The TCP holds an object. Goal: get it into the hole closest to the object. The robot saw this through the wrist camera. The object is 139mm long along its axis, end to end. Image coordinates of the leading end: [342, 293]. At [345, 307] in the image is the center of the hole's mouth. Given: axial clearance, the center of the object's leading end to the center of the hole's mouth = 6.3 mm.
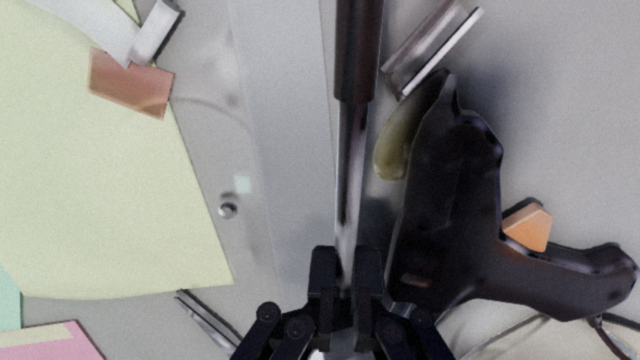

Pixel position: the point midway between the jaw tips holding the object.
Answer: [344, 244]

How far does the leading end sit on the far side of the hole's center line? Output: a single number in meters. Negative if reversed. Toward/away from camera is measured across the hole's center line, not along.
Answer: 0.0031

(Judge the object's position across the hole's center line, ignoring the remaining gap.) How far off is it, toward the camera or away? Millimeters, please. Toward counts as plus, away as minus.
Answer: -3.1 mm

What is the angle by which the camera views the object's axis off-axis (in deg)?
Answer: 33

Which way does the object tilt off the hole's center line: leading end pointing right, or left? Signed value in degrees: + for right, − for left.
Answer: -1

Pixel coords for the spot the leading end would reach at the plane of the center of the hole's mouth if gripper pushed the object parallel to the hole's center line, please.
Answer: [342, 300]

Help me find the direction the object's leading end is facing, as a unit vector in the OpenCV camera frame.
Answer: [0.01, 0.78, 0.63]

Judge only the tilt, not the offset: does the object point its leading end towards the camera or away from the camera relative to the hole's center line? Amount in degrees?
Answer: 8° towards

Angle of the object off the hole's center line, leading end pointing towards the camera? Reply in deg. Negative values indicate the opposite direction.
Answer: 8
